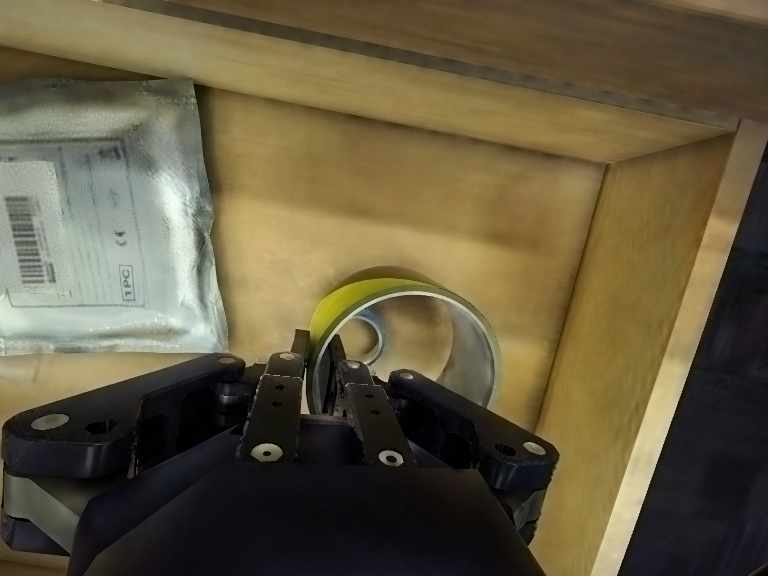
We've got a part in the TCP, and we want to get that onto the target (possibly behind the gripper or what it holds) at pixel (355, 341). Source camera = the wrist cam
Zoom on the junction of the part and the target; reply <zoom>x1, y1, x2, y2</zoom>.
<zoom>250, 220, 510, 480</zoom>
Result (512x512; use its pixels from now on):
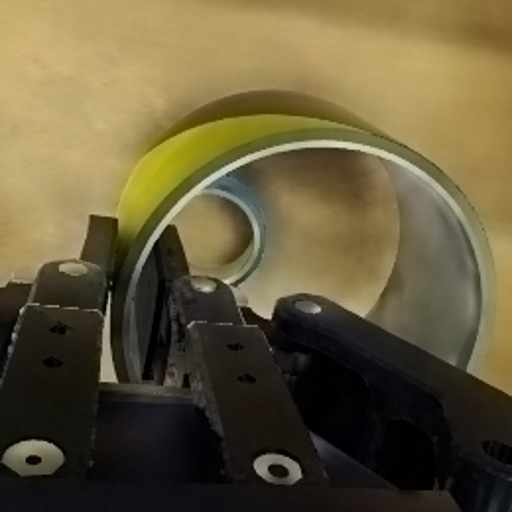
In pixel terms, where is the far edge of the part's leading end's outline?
[254, 379]
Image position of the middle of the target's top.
[207, 239]
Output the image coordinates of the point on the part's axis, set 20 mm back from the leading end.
[282, 266]
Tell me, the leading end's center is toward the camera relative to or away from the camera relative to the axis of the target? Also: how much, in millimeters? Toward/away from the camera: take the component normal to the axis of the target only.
toward, 4.7 mm
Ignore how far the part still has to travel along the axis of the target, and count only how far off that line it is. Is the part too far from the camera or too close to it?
Too close to the camera, by 4.7 mm.
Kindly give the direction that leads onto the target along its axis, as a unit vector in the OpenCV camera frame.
[-0.01, -0.19, 0.98]
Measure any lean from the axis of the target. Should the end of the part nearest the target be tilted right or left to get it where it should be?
right
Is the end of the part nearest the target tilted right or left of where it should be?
left
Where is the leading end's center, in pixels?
[268, 239]
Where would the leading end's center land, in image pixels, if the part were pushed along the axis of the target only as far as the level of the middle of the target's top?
[267, 229]
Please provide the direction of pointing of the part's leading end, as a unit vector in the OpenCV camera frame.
[-0.18, -0.20, 0.96]
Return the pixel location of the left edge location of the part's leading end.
[113, 235]
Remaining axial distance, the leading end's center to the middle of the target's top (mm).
9.6 mm
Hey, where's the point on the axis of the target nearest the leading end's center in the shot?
[205, 250]
